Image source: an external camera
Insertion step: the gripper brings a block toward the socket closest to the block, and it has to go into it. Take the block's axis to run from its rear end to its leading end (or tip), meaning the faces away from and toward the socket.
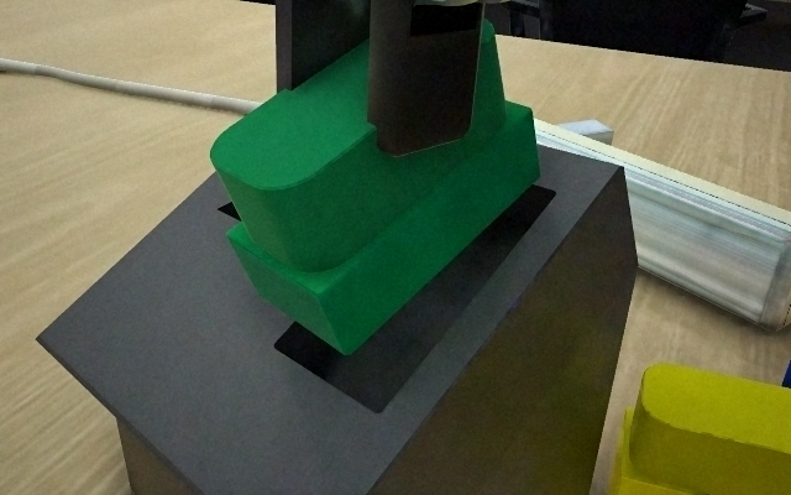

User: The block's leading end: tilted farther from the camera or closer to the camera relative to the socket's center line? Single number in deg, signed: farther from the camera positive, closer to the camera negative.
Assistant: -1
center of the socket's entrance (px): (416, 268)
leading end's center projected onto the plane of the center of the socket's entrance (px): (415, 260)
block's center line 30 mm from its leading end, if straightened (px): (353, 132)

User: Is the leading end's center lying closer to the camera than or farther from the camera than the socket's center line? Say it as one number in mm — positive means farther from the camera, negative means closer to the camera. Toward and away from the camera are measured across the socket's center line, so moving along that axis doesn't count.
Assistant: 2.7
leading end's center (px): (402, 232)
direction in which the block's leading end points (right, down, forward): [0.23, 0.71, 0.67]
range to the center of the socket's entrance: 16.8 cm
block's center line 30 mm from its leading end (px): (367, 123)

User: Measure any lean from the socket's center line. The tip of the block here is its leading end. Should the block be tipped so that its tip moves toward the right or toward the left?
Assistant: Its tip should move toward the right.

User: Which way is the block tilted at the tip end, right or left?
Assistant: Left
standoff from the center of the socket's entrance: 9.6 mm

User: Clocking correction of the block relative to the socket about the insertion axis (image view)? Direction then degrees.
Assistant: CCW 3 deg

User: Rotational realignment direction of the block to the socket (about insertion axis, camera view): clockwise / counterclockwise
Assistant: counterclockwise
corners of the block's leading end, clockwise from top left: (256, 293), (443, 137), (543, 174), (347, 358)
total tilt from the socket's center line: 6°
